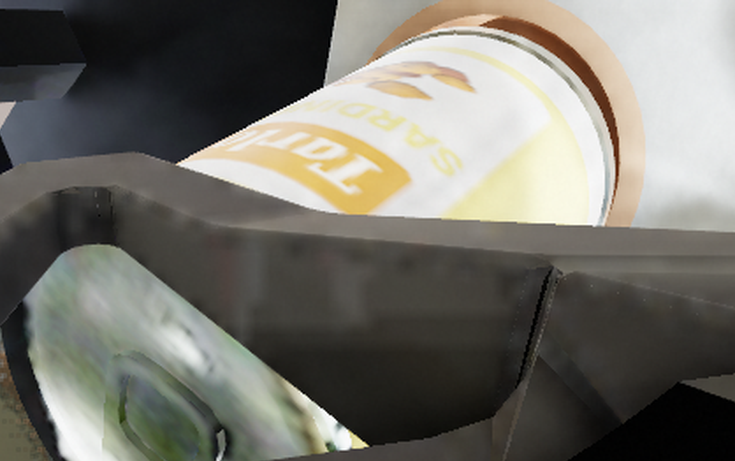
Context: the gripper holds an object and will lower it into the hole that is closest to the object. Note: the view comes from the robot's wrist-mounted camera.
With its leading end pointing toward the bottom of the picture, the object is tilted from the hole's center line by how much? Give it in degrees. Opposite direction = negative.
-11.4
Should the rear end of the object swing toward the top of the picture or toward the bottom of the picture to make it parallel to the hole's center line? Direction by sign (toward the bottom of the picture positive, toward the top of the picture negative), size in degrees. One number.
-11.4
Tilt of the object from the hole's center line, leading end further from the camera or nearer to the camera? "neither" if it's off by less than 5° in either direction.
neither
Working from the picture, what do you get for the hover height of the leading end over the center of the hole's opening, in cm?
1.1 cm
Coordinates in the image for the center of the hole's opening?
(468, 168)
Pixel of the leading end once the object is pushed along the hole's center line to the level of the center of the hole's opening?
(487, 167)
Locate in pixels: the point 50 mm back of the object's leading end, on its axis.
(318, 292)
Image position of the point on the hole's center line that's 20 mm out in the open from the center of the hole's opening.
(413, 185)
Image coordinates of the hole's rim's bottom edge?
(503, 302)
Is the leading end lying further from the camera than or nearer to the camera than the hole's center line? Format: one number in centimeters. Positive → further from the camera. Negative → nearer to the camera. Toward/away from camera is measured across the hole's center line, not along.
-0.4
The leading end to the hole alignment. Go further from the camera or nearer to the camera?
Further
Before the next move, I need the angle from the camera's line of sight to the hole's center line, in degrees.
29.6°
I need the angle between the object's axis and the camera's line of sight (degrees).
29.8°
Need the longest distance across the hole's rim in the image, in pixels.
289 px
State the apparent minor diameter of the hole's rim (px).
266 px
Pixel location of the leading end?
(459, 176)
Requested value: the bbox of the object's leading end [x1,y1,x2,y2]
[335, 26, 614, 303]
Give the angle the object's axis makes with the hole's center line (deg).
11.7°
